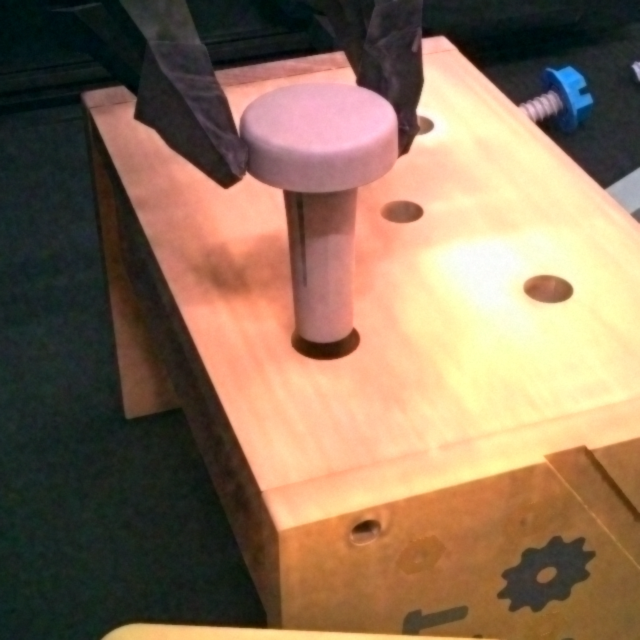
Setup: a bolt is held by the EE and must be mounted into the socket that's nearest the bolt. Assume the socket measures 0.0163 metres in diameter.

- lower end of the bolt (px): [324, 326]
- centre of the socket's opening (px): [325, 338]
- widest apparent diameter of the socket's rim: 69 px
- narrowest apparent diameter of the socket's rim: 41 px
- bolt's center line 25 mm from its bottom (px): [321, 236]
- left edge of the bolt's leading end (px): [295, 327]
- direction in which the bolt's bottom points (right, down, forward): [0.03, 0.81, 0.58]
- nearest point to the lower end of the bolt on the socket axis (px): [325, 330]
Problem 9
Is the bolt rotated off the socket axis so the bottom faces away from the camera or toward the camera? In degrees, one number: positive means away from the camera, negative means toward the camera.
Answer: -0.5
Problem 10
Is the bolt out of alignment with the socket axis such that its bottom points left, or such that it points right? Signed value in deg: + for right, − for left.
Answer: 0.9
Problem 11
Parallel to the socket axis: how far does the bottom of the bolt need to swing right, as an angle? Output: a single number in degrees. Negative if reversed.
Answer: -0.9
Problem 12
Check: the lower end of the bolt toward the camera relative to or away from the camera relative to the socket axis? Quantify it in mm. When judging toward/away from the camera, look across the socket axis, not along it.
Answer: 1.7 mm away
